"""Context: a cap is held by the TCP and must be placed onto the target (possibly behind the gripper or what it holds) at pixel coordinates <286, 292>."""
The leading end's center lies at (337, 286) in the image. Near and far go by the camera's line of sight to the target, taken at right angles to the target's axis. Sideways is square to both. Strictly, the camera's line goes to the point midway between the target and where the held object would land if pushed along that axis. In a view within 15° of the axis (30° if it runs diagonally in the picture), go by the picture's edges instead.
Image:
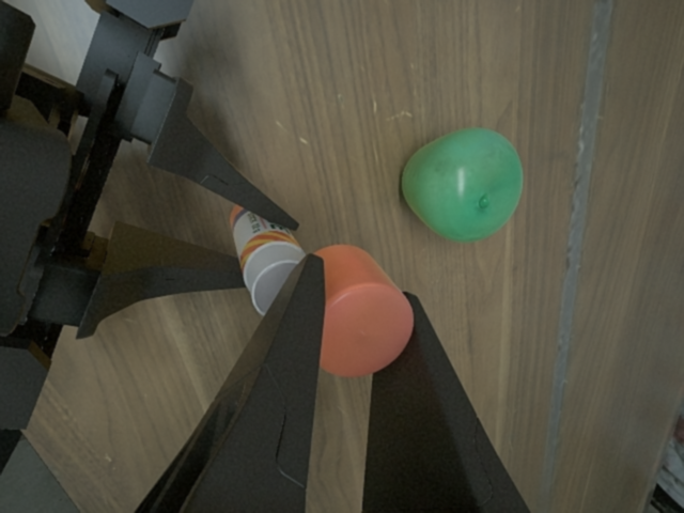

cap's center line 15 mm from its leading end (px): (352, 313)
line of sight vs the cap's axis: 32°
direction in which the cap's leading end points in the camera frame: [-0.28, -0.39, 0.88]
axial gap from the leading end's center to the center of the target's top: 25.5 mm
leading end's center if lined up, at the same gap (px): (303, 329)
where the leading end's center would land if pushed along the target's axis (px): (314, 256)
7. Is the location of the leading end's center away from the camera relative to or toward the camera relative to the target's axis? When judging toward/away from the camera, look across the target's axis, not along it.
toward
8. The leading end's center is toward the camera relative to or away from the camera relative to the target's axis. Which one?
toward
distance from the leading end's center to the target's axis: 16.6 mm
